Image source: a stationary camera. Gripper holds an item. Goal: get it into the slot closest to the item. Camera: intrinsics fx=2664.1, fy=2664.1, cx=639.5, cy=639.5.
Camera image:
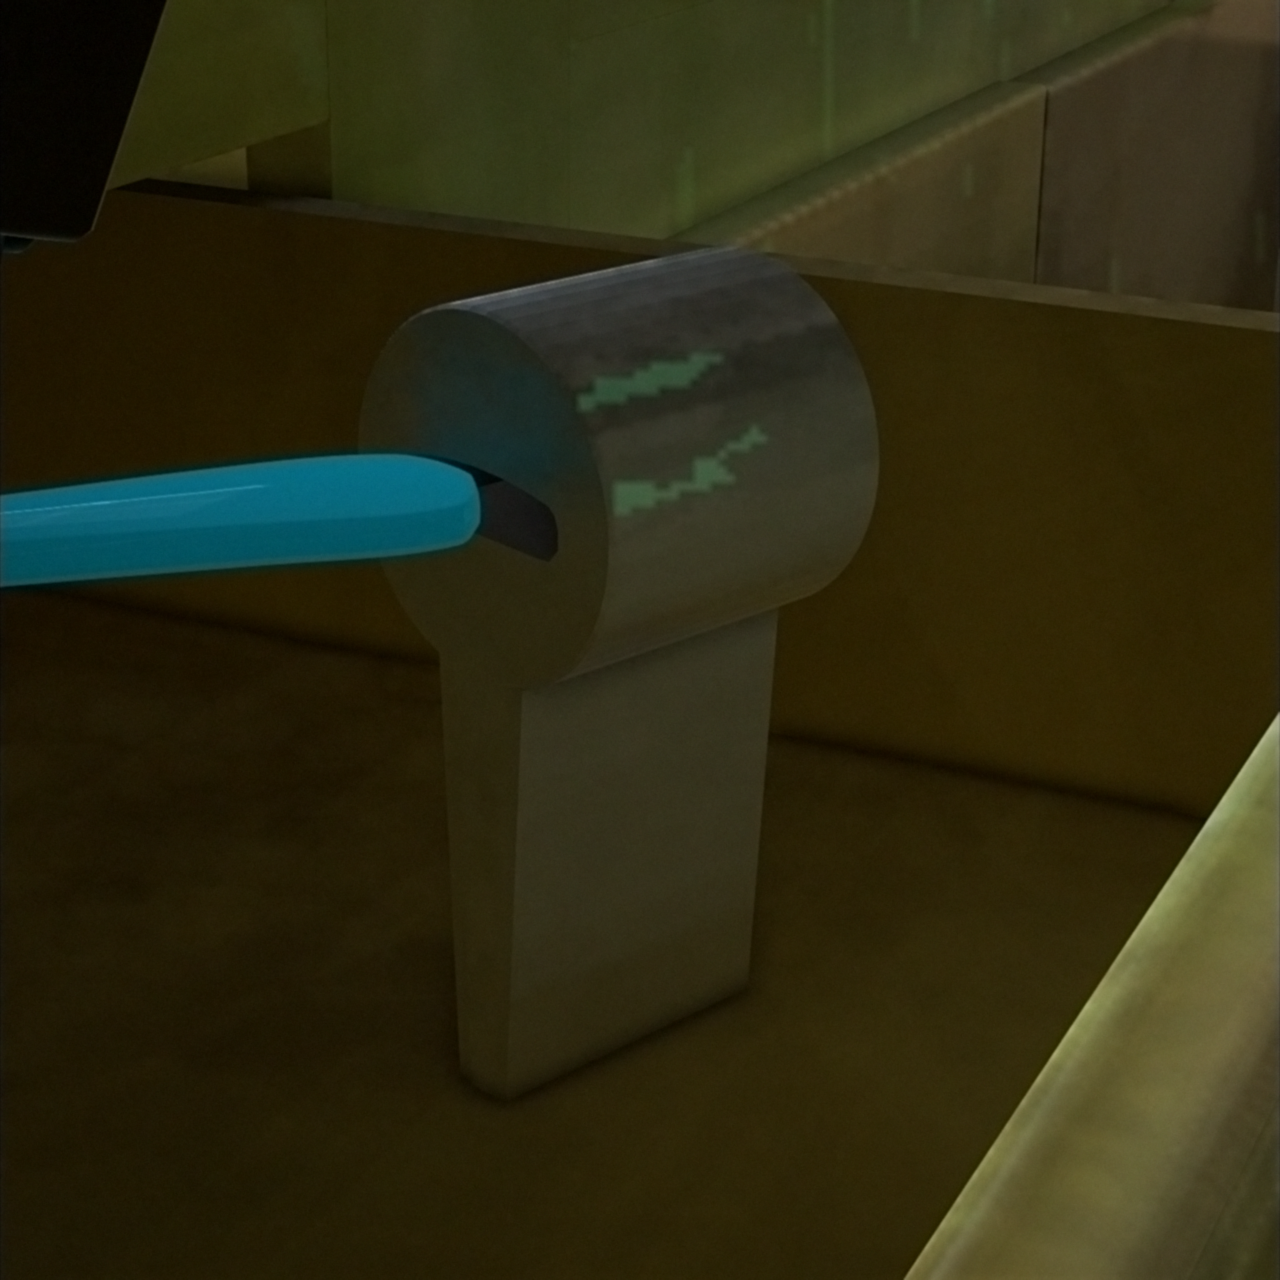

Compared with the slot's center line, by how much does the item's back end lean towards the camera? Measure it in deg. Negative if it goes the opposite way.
-15
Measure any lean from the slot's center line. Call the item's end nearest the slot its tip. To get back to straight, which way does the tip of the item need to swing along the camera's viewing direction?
Away from the camera
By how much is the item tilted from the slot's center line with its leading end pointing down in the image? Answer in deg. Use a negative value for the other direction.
9
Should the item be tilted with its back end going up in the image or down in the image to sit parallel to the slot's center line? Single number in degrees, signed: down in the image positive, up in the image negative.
9
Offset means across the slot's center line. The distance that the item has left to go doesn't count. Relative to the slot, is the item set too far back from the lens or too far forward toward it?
Too far forward toward the lens, 1.2 mm.
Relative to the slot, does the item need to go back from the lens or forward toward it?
Back from the lens, 1.2 mm.
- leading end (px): [469, 491]
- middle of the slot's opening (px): [477, 501]
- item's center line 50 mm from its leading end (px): [45, 530]
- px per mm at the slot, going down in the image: 8.5
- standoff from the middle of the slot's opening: 1.7 mm
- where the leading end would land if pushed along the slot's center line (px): [480, 488]
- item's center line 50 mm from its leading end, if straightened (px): [104, 590]
